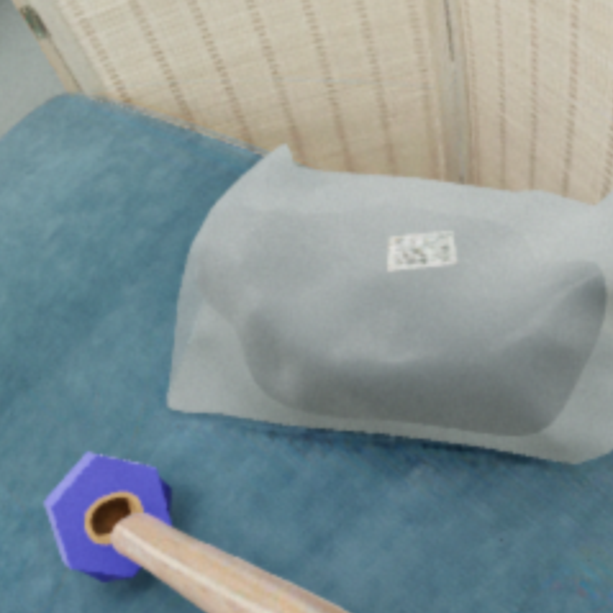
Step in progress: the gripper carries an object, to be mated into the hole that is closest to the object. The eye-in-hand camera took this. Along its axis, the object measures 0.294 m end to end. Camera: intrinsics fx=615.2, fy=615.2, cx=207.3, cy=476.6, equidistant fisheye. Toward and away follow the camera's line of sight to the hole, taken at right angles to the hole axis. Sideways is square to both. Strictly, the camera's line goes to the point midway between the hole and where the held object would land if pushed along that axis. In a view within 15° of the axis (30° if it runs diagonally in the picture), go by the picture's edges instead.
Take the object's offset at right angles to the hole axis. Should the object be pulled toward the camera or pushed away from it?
pulled
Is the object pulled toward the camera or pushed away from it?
pushed
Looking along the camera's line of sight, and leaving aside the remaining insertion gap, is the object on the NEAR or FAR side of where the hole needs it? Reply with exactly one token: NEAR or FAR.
FAR
